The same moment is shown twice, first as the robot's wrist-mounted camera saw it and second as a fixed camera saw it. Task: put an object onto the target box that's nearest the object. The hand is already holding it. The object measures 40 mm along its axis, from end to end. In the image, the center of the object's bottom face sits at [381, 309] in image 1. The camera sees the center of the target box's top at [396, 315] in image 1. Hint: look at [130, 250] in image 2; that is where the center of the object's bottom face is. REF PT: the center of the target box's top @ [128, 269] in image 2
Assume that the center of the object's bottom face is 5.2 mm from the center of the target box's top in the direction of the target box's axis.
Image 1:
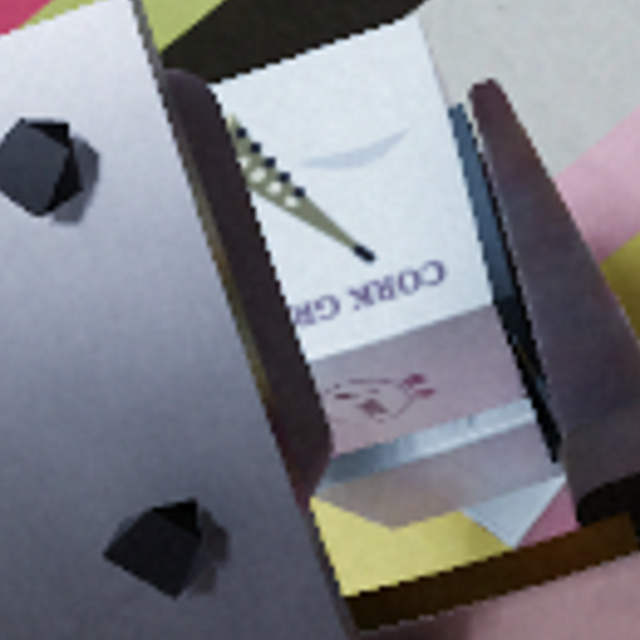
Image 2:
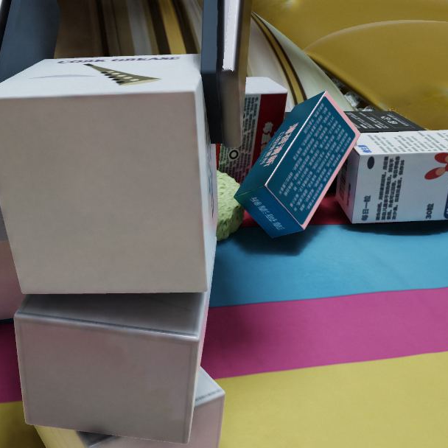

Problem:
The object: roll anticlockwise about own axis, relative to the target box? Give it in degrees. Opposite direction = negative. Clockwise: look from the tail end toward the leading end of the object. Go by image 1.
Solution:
1
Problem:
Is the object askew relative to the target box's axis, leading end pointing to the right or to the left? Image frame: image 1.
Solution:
Left
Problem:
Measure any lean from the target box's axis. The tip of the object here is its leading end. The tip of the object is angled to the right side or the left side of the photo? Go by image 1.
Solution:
It is angled to the left side.
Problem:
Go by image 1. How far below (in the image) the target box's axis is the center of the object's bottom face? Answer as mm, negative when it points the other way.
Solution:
0.6
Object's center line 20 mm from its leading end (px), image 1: [343, 258]
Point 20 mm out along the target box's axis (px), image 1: [340, 268]
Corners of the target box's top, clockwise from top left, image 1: [255, 232], [485, 140], [565, 408], [298, 496]
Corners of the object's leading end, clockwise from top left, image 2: [71, 217], [218, 213], [208, 293], [20, 295]
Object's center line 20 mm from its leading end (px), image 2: [119, 168]
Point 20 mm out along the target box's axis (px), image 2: [128, 193]
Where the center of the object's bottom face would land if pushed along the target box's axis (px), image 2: [130, 268]
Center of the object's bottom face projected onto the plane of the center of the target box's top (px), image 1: [394, 320]
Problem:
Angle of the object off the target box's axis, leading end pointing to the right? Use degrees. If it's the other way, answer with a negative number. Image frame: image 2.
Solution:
8
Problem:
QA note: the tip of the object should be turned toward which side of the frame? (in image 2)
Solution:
Left
